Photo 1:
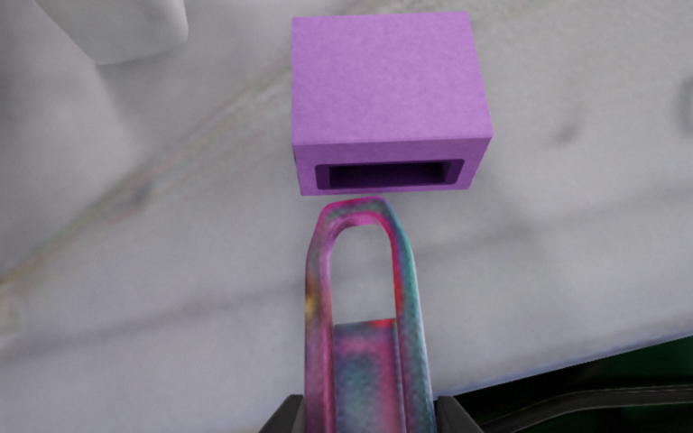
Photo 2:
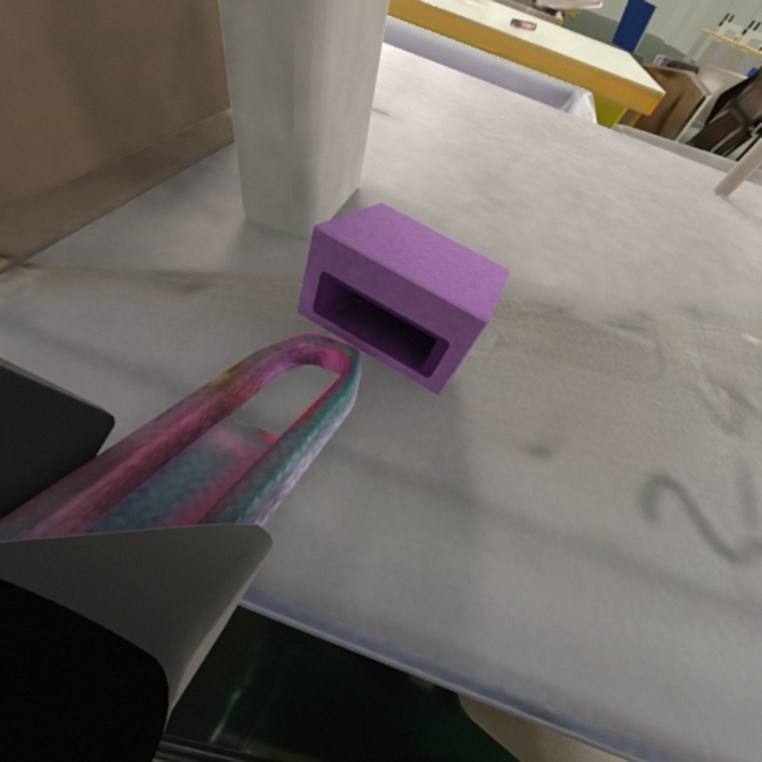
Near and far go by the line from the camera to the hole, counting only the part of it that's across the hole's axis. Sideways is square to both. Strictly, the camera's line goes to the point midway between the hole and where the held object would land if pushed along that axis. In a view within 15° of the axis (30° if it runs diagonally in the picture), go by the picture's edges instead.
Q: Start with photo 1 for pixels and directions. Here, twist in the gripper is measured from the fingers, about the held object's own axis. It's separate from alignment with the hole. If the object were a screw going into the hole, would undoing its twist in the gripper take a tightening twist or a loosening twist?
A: It would take a tightening twist of 12.6 degrees.

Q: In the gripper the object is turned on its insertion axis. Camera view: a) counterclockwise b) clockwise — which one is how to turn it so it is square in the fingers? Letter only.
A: b

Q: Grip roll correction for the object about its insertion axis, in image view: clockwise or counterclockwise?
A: clockwise

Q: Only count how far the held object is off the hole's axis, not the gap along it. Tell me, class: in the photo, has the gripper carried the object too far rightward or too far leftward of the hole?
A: It has carried it too far leftward.

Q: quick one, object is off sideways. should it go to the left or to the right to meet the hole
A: to the right

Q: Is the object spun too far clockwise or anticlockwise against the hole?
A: anticlockwise

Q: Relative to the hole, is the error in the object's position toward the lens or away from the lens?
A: Away from the lens

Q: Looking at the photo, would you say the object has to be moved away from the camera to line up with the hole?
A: No

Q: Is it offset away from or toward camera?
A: Away
